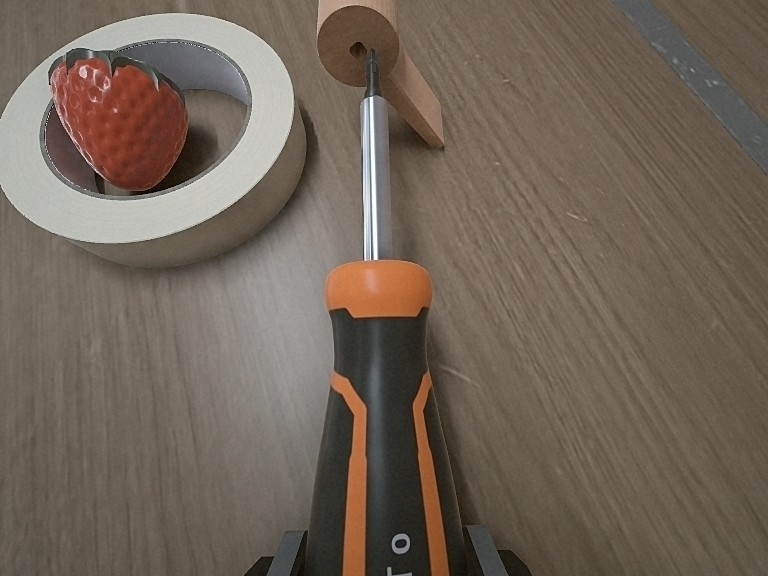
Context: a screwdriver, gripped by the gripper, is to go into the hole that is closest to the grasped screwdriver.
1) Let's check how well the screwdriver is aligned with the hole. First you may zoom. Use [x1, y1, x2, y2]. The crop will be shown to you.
[280, 0, 460, 180]
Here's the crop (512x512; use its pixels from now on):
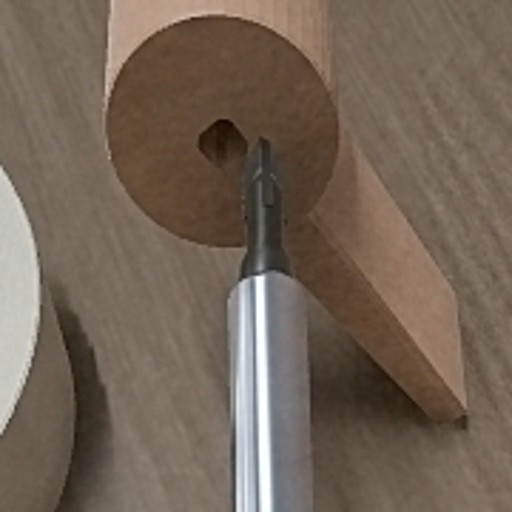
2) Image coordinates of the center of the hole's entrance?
(222, 145)
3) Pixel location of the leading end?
(263, 141)
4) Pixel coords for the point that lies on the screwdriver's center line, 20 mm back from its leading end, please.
(267, 304)
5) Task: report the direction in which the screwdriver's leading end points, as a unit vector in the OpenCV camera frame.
[-0.03, -0.99, 0.15]
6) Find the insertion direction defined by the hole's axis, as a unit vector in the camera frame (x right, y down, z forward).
[-0.02, -0.95, 0.32]
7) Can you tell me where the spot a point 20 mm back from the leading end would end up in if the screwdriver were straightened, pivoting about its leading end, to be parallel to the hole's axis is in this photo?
(265, 279)
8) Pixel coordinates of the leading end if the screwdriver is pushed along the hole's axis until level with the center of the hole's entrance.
(262, 103)
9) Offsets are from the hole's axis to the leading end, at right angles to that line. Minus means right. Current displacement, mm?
-5 mm
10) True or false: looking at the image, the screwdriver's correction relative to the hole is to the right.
False
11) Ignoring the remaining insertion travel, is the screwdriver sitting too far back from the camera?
No.
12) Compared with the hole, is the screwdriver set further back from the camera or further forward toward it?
Further forward
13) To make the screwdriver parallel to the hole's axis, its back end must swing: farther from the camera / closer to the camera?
Closer
